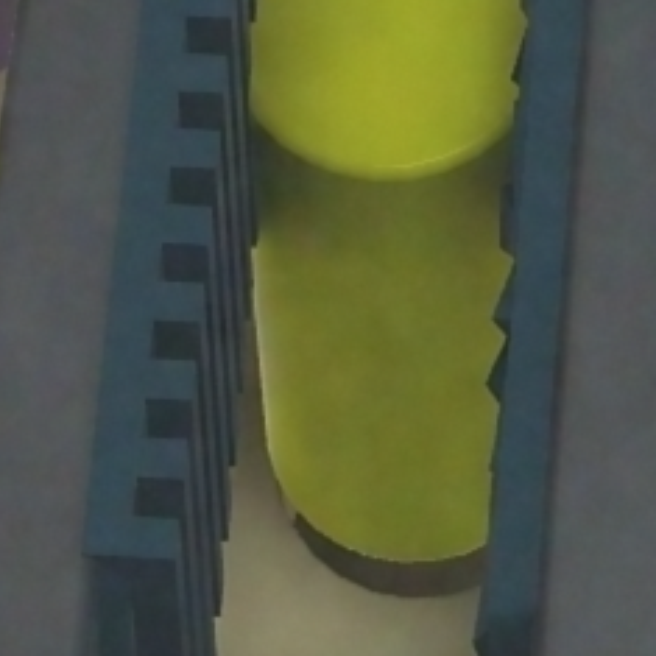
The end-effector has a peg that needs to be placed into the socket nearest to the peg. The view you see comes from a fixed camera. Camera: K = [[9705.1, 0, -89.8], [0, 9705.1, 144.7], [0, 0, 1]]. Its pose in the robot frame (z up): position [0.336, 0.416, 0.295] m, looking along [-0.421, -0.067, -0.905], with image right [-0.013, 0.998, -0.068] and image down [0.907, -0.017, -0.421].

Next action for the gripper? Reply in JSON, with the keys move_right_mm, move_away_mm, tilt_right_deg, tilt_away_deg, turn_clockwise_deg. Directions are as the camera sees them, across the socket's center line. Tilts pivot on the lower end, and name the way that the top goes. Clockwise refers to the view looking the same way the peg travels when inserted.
{"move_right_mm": 0.2, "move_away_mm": -0.4, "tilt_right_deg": 0, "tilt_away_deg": -3, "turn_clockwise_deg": 0}
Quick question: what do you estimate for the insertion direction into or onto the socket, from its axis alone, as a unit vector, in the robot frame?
[0.00, 0.00, -1.00]
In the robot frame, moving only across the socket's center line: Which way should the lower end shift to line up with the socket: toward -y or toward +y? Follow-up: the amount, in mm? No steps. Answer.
0 mm
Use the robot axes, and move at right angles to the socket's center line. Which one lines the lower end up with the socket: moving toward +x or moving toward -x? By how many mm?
0 mm
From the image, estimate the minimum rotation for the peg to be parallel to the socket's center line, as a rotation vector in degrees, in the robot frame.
[0, 3, 0]
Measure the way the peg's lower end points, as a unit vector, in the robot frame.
[0.06, 0.01, -1.00]
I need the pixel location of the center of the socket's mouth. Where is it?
(420, 463)
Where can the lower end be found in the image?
(414, 433)
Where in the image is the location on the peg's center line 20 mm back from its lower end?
(402, 243)
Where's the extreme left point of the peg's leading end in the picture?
(267, 441)
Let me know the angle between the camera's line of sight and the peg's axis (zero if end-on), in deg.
27
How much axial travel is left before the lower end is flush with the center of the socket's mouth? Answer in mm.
3 mm
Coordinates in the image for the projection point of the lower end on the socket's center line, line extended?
(419, 442)
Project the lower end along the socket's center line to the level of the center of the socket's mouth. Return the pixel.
(415, 455)
